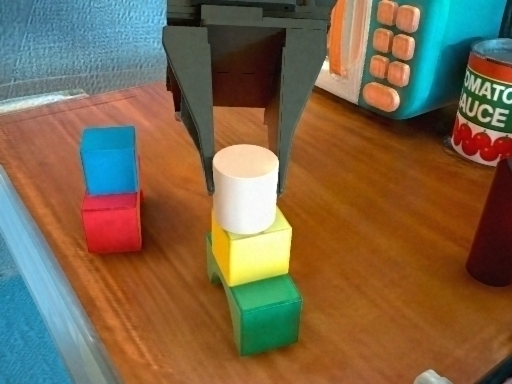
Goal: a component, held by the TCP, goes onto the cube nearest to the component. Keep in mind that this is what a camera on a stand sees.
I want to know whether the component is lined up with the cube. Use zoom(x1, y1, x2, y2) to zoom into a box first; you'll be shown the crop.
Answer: zoom(180, 130, 360, 310)
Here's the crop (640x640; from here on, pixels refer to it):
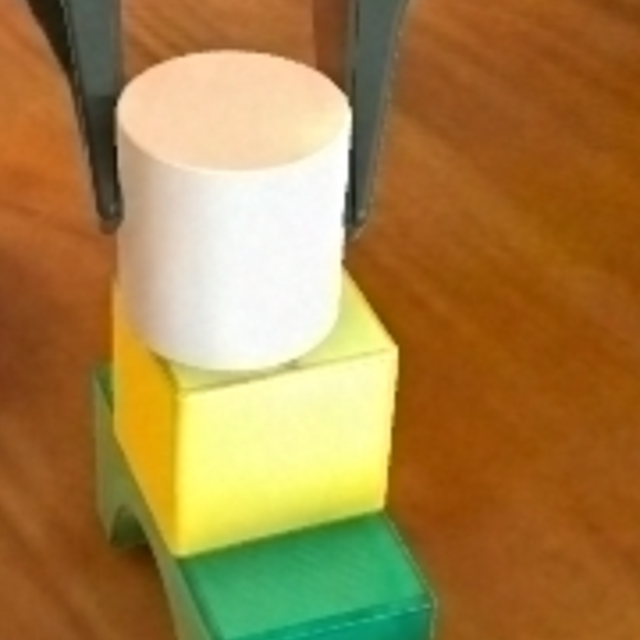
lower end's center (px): (229, 303)
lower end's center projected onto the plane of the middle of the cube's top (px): (229, 310)
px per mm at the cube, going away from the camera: 4.5
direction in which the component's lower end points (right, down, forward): [-0.03, 0.82, 0.57]
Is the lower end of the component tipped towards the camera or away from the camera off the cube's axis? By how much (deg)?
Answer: away, 1°
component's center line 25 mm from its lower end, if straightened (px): (232, 139)
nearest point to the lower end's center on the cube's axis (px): (253, 301)
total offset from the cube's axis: 3.3 mm
